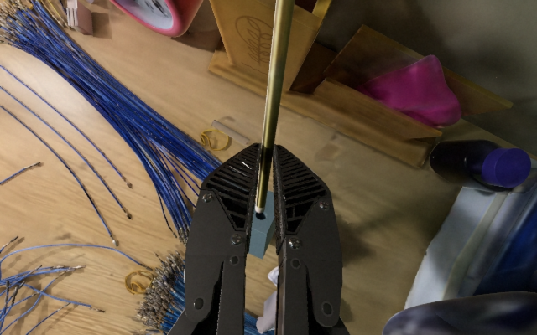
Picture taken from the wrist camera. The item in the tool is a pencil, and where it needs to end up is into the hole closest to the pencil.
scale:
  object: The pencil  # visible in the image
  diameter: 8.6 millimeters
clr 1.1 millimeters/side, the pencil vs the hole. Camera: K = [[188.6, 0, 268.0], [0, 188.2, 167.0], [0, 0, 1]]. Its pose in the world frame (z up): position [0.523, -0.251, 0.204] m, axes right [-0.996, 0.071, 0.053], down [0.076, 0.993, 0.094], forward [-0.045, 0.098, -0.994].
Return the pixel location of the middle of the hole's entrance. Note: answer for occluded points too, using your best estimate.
x=261, y=215
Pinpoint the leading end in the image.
x=259, y=209
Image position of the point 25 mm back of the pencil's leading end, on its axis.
x=262, y=188
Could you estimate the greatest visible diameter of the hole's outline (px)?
12
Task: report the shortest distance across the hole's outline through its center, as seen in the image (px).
9
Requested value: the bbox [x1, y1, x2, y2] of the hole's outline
[255, 210, 266, 220]
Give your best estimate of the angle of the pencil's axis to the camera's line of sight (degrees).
42
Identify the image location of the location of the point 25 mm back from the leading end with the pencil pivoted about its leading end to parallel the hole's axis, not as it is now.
x=262, y=190
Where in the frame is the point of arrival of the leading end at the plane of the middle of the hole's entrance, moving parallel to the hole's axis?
x=259, y=216
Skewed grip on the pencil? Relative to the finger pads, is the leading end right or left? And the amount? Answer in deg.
1° left
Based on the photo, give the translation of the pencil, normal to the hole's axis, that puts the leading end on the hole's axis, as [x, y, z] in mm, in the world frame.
[-1.9, -0.6, -1.3]
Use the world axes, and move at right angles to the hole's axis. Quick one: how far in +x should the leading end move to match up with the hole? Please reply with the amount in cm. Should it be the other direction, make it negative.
-0.19
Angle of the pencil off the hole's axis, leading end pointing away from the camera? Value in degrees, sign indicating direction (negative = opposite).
-4
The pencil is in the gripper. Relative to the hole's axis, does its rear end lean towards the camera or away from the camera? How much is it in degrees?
4° away
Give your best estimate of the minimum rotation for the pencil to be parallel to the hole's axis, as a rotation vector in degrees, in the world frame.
[-4, 1, 0]
